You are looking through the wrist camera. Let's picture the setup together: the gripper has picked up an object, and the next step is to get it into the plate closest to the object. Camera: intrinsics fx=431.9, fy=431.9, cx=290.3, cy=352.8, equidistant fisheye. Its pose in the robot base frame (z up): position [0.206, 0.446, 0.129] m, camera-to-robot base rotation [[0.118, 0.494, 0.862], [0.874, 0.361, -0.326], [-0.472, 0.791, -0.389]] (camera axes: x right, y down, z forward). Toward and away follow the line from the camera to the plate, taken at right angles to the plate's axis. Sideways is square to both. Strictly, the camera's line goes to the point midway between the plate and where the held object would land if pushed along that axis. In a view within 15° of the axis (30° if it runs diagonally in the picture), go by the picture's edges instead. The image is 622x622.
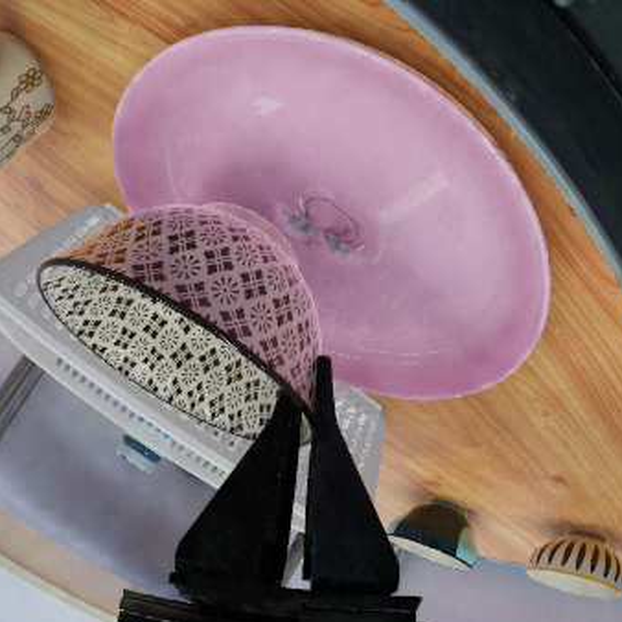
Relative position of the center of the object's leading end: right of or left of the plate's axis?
Left

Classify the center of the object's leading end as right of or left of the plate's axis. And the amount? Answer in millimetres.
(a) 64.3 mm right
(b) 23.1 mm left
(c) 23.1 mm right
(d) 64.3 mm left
b

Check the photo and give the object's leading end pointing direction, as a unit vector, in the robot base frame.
[-0.01, -0.07, -1.00]

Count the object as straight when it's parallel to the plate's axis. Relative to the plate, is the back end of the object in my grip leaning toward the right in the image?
Yes

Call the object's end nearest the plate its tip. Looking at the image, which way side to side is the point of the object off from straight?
Left

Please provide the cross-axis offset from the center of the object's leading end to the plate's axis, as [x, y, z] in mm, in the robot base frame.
[5.5, 23.7, 0.0]

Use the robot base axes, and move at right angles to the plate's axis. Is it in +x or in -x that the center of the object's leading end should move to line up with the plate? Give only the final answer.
+x
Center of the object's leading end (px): (242, 247)
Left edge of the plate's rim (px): (115, 141)
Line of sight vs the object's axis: 57.4 degrees
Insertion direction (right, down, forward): [0.47, -0.79, 0.39]
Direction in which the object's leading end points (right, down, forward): [0.41, -0.82, 0.40]
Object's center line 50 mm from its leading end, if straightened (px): (174, 340)
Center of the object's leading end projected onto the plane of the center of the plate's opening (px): (247, 241)
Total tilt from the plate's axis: 3.9 degrees
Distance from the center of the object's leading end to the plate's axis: 24.3 mm
